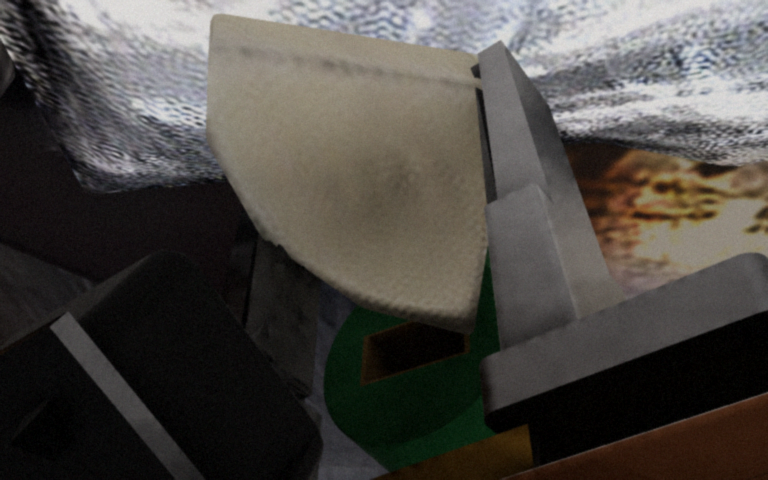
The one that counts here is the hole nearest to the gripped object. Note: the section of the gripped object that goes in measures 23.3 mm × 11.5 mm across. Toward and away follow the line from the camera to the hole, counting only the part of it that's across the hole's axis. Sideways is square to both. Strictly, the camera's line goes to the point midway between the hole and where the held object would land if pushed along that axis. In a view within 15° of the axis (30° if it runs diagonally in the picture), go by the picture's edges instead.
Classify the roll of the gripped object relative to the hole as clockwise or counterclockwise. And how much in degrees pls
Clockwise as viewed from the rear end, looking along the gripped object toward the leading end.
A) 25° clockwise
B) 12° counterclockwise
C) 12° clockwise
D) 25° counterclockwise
B

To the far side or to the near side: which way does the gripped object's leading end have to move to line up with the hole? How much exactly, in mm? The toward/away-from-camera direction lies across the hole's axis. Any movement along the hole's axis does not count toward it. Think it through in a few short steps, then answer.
Leading end at (465, 313), hole at (413, 344)
Gap along the axis ≈ 4.0 mm
Pushed straight in, it lands at (474, 324)
Its miss has a component of 25.5 px to the near side
Scale that way ≈ 3.33 px/mm
Offset = 25.5 / 3.33 = 7.7 mm
=> far side, 7.7 mm

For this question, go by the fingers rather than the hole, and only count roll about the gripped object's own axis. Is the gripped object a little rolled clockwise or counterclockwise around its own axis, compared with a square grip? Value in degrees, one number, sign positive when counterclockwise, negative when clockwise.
11
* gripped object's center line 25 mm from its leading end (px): (403, 239)
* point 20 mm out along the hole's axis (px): (363, 290)
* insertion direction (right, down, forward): [0.52, 0.61, 0.59]
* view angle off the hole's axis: 47°
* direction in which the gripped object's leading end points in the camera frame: [0.52, 0.61, 0.60]
